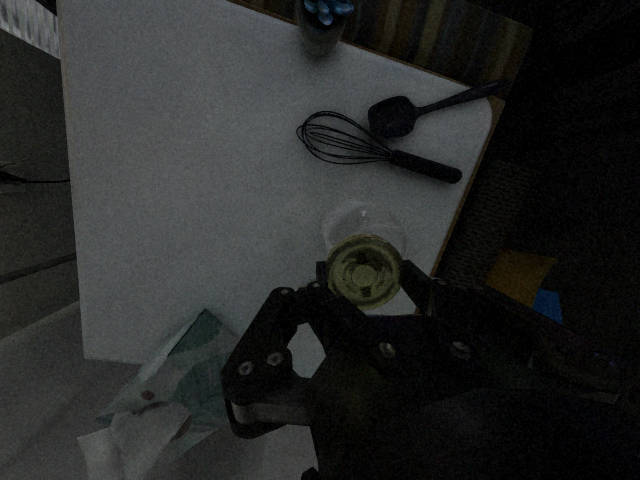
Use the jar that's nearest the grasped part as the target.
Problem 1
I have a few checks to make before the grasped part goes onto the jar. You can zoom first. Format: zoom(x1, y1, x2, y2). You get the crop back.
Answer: zoom(240, 150, 450, 360)
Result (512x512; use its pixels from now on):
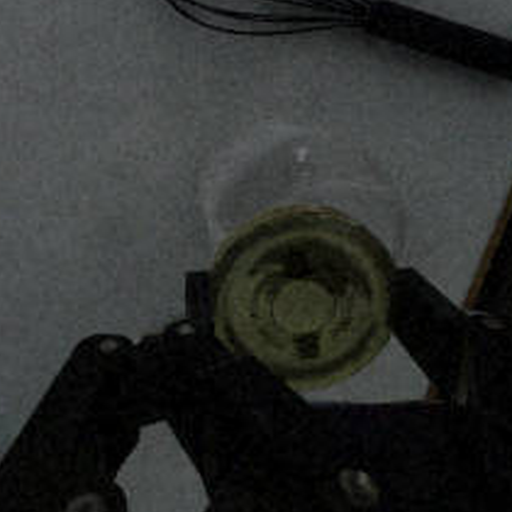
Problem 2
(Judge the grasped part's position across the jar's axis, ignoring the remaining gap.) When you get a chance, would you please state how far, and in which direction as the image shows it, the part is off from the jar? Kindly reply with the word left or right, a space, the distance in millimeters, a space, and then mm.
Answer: left 19 mm
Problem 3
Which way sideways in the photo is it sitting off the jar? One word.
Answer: left
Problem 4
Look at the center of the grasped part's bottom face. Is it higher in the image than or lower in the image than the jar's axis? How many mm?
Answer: lower, 9 mm
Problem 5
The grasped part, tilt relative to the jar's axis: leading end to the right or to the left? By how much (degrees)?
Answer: right, 4°
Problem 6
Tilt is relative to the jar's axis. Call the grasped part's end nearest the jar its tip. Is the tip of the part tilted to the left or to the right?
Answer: The tip is tilted to the right.
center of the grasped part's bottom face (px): [295, 293]
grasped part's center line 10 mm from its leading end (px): [302, 306]
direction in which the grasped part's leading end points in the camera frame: [-0.01, -0.29, 0.96]
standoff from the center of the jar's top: 4 mm
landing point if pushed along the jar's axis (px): [292, 288]
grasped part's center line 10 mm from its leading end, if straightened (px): [304, 306]
